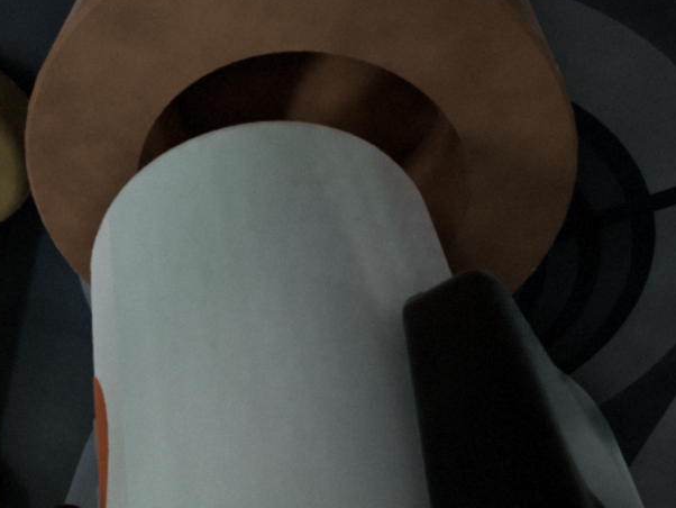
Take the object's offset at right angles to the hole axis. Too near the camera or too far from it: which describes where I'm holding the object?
Too far from it.
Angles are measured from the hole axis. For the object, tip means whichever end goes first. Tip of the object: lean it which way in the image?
Right
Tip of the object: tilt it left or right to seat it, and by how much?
Right by 11°
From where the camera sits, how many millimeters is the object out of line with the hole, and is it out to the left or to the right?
3.9 mm, to the left
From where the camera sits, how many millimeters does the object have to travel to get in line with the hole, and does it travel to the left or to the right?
3.9 mm, to the right
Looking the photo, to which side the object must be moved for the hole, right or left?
Right
